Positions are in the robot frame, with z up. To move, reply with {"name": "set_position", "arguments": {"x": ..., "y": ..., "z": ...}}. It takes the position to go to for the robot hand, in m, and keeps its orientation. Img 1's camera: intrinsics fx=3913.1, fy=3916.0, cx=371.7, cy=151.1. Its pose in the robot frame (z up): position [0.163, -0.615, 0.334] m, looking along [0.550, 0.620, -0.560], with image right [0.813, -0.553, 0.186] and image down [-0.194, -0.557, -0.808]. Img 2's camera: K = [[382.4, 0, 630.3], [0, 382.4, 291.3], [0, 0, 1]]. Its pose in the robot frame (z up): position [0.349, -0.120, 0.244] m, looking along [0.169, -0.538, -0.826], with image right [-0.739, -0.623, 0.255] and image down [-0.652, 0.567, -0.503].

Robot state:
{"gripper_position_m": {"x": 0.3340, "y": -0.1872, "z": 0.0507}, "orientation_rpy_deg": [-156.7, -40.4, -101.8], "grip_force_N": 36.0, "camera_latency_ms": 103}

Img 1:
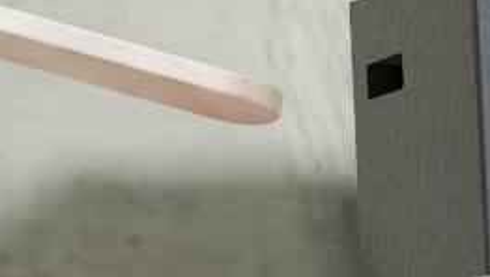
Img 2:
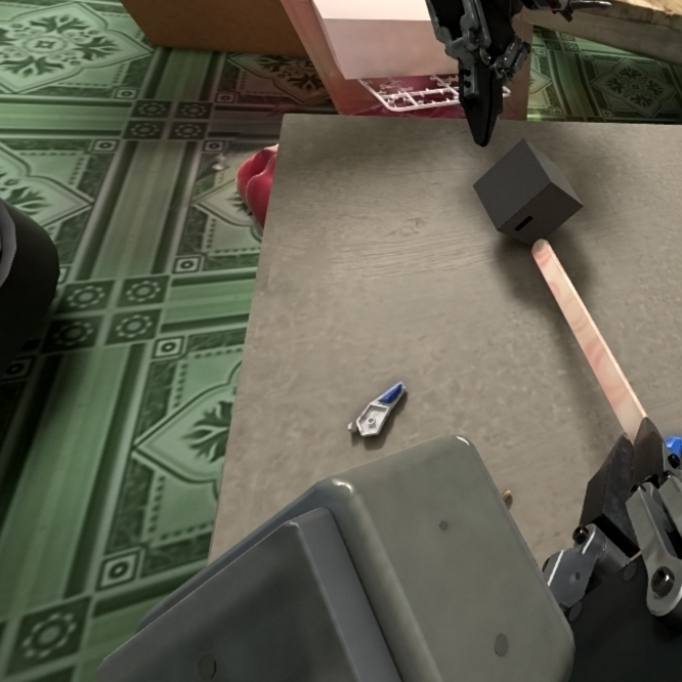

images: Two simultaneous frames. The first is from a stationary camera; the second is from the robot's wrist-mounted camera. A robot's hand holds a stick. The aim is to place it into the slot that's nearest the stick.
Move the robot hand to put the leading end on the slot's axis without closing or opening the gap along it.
{"name": "set_position", "arguments": {"x": 0.3349, "y": -0.1843, "z": 0.0546}}

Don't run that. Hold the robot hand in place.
{"name": "set_position", "arguments": {"x": 0.3340, "y": -0.1872, "z": 0.0507}}
